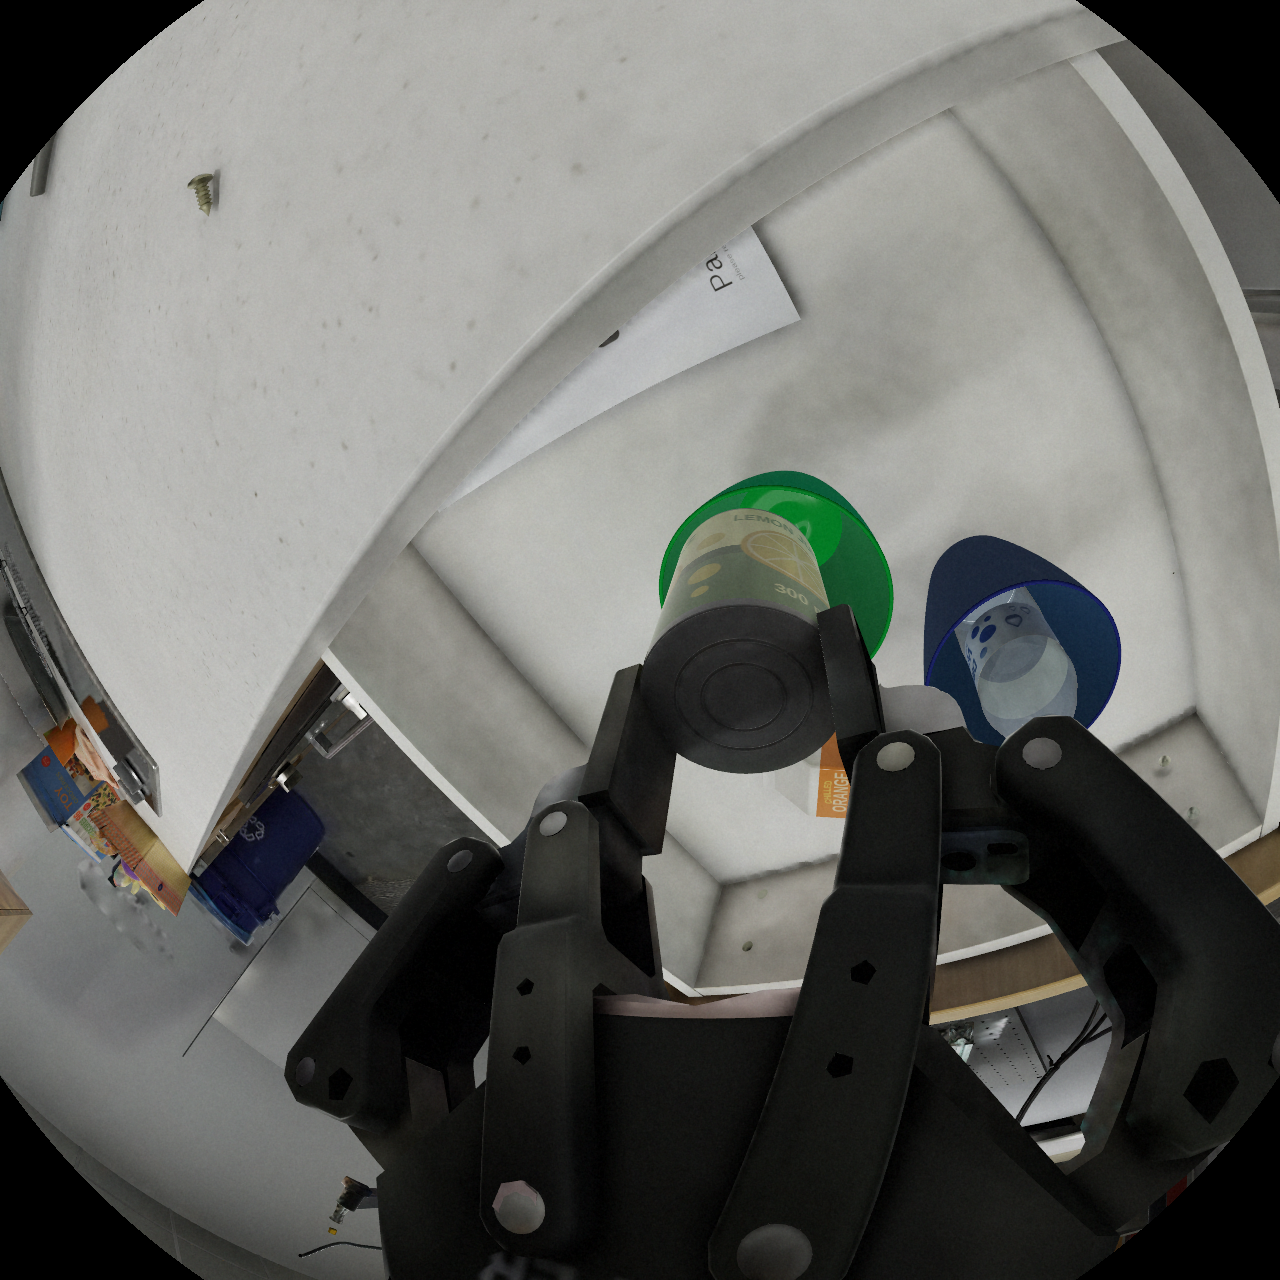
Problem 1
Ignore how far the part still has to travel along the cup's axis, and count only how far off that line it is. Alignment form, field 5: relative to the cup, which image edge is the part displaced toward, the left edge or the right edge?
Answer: Left edge
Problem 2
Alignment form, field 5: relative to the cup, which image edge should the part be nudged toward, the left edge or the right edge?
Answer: Right edge
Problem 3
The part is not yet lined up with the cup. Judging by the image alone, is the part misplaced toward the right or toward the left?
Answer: Toward the left
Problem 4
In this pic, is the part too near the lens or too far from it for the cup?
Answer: Too near
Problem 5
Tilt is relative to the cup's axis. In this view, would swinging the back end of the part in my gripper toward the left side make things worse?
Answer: No
